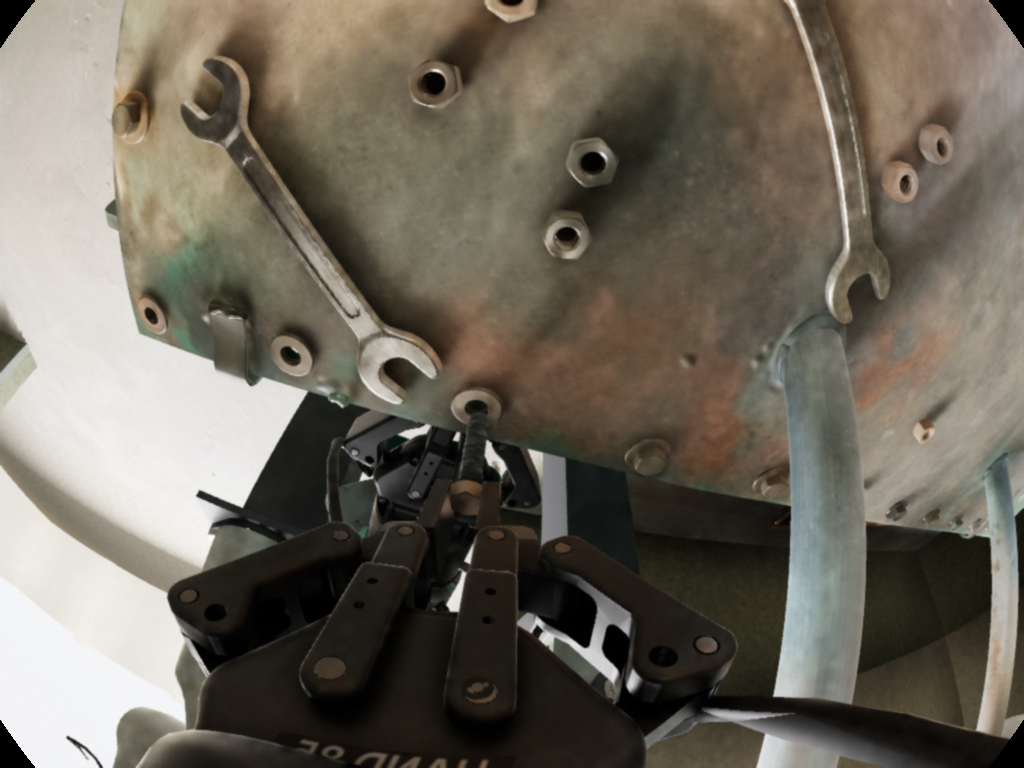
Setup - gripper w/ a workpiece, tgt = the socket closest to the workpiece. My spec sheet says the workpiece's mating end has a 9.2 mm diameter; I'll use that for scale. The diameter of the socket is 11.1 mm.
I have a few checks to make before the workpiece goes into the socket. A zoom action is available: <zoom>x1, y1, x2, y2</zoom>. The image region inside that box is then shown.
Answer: <zoom>430, 380, 540, 490</zoom>
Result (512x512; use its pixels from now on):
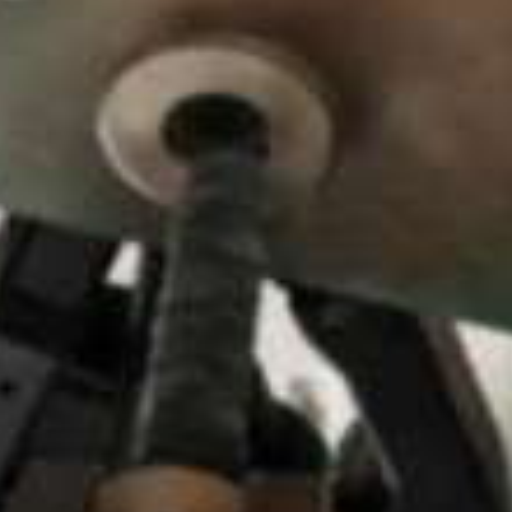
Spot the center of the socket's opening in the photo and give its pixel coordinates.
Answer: (218, 134)
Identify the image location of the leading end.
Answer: (229, 177)
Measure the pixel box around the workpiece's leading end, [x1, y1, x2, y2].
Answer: [182, 143, 275, 210]
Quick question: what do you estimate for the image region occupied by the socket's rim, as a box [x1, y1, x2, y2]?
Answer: [160, 90, 276, 176]
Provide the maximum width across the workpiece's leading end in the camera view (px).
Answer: 95
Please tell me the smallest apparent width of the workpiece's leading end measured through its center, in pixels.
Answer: 66
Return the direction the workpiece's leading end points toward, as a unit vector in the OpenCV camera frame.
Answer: [0.05, -0.64, 0.77]
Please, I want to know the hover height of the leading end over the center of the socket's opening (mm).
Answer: 3
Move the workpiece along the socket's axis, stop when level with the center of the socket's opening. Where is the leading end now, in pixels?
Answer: (232, 157)
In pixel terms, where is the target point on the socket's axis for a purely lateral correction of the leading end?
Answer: (214, 154)
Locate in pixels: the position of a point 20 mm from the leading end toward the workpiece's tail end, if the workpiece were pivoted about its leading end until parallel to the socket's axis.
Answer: (202, 332)
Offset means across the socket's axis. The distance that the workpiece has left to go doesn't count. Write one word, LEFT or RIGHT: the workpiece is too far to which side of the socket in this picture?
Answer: RIGHT
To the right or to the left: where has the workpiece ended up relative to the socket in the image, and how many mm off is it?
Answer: To the right, 2 mm
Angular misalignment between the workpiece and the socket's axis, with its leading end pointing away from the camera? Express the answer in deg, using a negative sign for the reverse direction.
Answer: -1
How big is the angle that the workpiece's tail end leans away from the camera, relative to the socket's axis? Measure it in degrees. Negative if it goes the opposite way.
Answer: 1
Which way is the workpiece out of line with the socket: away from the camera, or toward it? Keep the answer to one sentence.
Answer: It is out of line away from the camera.
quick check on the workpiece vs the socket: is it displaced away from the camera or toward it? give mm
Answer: away from the camera, 3 mm
